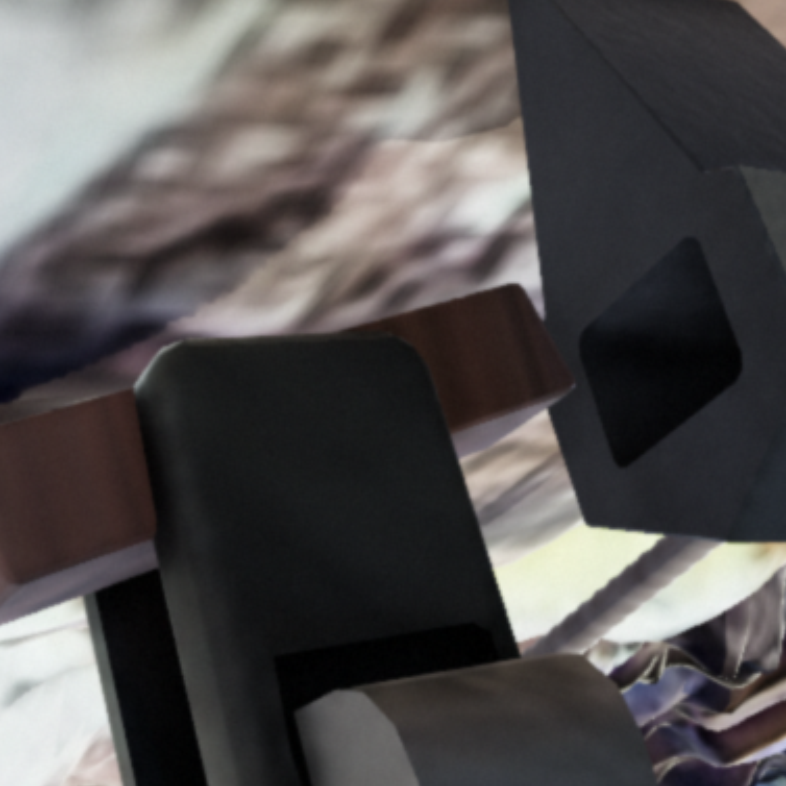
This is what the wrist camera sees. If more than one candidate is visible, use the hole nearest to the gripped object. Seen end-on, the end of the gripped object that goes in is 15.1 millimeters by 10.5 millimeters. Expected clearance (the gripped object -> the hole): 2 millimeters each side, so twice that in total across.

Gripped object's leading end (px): (510, 365)
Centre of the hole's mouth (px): (655, 354)
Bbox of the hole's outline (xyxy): [572, 229, 751, 473]
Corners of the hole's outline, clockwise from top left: (572, 340), (693, 229), (751, 369), (618, 473)
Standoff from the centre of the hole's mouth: 16.5 mm
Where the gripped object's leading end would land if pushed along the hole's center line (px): (655, 373)
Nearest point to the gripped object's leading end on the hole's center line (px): (510, 344)
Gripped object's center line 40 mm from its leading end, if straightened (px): (65, 338)

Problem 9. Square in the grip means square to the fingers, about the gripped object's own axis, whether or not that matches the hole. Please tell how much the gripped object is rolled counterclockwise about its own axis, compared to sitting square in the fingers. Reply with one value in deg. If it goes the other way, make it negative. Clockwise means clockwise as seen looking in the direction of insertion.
-5

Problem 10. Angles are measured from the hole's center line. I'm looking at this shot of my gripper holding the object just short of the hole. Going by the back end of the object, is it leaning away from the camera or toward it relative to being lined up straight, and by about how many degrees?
Toward the camera, 7°

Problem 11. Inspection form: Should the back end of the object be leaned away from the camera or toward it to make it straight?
The back end should be leaned 7° away from the camera.

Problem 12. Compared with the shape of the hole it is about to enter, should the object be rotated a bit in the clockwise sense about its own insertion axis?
No

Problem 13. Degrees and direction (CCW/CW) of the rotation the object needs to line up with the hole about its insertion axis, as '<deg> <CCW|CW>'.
7 CCW

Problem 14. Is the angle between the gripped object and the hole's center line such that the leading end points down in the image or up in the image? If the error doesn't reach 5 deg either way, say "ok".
Up

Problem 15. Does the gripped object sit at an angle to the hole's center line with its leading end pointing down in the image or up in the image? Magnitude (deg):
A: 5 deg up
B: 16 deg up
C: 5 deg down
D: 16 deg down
B

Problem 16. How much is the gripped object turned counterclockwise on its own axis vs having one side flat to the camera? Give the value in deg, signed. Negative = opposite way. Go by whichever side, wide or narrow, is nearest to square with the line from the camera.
+12

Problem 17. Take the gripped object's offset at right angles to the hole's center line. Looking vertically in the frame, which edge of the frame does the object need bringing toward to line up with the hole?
The top edge
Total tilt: 18 deg
